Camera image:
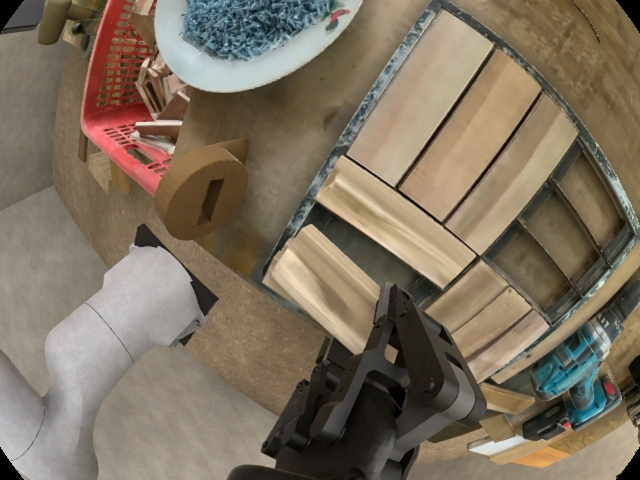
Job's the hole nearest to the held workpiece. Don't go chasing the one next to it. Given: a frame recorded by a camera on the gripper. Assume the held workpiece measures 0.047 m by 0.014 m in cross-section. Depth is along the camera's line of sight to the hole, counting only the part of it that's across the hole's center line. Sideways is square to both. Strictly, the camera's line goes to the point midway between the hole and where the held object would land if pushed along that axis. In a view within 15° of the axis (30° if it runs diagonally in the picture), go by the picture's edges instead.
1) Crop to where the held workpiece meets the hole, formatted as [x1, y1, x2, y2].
[190, 110, 470, 390]
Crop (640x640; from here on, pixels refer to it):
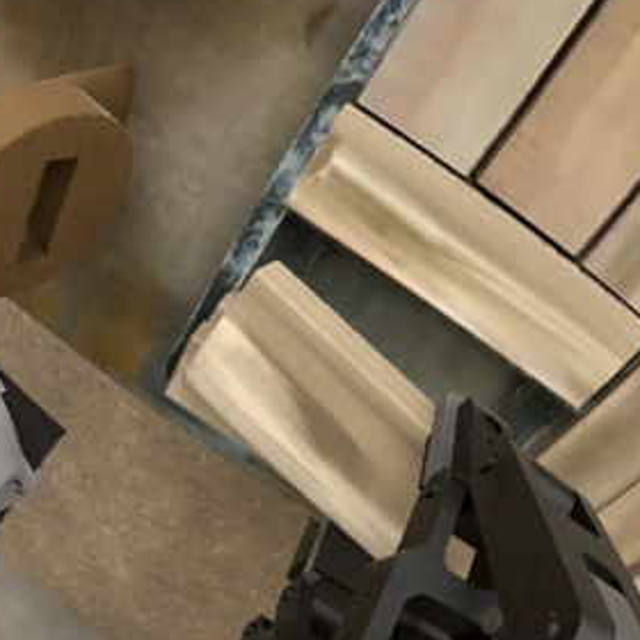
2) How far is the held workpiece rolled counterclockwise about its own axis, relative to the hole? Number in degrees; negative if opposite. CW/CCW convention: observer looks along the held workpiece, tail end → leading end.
-4
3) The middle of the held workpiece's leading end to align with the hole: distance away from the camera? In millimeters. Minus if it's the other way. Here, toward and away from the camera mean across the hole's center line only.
15.6
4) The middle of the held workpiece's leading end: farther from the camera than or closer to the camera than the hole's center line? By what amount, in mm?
Closer, 15.6 mm
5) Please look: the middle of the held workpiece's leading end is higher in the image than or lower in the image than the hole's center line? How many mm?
Higher, 18.9 mm
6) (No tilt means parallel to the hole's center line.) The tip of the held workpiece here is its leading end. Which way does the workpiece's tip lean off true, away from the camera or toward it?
Toward
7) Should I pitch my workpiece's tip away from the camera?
Yes.
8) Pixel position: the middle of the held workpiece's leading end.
(226, 320)
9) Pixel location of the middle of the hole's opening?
(45, 212)
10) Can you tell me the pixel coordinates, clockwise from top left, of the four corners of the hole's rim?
(45, 161), (80, 156), (45, 256), (14, 265)
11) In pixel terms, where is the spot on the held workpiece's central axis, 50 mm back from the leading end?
(349, 436)
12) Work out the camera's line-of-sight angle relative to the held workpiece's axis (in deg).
78°
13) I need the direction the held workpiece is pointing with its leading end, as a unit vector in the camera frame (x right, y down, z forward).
[-0.72, -0.67, 0.15]
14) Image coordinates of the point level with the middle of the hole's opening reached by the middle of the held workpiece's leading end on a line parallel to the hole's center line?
(65, 158)
